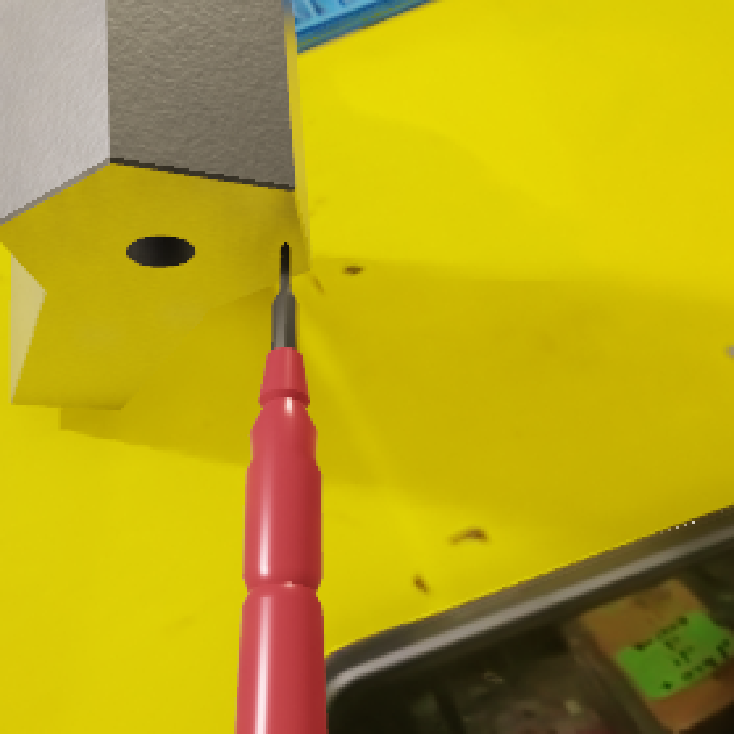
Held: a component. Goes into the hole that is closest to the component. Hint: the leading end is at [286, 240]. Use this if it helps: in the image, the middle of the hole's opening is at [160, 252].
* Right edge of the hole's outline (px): [195, 250]
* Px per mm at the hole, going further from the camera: 3.1
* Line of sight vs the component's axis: 51.2°
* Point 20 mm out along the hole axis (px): [165, 377]
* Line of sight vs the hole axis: 63.4°
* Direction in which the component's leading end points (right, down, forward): [0.02, -0.91, 0.41]
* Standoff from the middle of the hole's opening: 1.5 mm
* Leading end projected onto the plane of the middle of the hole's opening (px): [285, 231]
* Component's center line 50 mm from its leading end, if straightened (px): [309, 579]
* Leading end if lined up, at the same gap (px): [161, 261]

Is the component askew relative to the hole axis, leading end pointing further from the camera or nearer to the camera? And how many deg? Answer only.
Further, 11.6°

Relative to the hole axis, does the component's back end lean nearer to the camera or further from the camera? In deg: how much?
Nearer, 11.6°

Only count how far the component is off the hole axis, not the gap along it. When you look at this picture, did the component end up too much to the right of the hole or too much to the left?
right

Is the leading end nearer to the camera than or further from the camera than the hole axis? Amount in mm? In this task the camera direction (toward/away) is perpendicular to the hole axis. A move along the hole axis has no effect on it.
Nearer, 4.9 mm

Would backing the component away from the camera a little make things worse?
No

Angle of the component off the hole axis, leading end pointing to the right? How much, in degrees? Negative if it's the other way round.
4.5

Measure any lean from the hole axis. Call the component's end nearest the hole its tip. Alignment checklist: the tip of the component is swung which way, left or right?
right
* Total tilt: 12.5°
